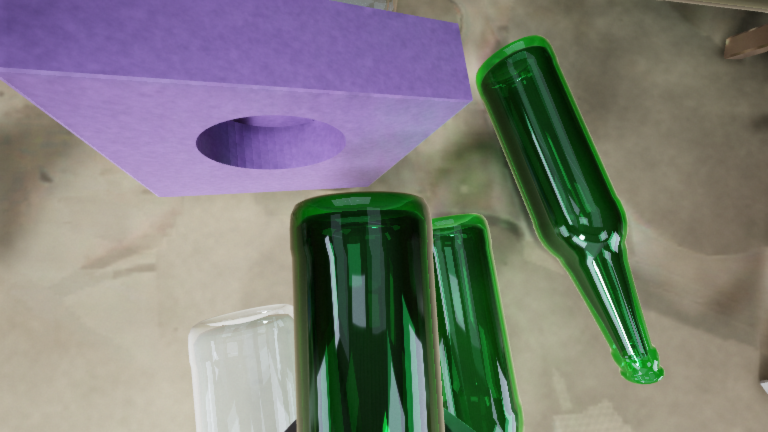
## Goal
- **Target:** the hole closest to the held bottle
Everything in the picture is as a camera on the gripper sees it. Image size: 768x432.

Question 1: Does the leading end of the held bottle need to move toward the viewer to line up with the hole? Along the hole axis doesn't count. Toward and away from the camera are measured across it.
No
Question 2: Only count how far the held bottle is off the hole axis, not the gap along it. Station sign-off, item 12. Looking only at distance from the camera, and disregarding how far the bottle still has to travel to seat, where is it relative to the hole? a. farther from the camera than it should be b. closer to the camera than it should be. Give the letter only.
b
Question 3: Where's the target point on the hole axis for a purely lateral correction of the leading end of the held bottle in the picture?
(283,211)
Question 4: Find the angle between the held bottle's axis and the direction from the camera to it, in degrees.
82°
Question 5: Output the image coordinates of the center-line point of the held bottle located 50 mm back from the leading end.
(365,307)
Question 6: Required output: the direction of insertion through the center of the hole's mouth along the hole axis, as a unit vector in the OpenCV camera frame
[-0.14, -0.98, 0.13]
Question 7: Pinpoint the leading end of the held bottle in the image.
(360,200)
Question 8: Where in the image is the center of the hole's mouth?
(276,147)
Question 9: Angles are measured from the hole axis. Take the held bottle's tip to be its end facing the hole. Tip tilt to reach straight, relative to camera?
3° away from the camera.
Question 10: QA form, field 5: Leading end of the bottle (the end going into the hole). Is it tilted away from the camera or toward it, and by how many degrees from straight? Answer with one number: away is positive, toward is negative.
-3°
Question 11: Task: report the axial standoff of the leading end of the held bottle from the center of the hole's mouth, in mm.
32 mm
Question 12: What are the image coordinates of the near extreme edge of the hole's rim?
(262,115)
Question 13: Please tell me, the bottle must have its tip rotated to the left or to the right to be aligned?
To the left.
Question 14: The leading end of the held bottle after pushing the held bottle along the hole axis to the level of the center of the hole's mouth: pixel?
(352,137)
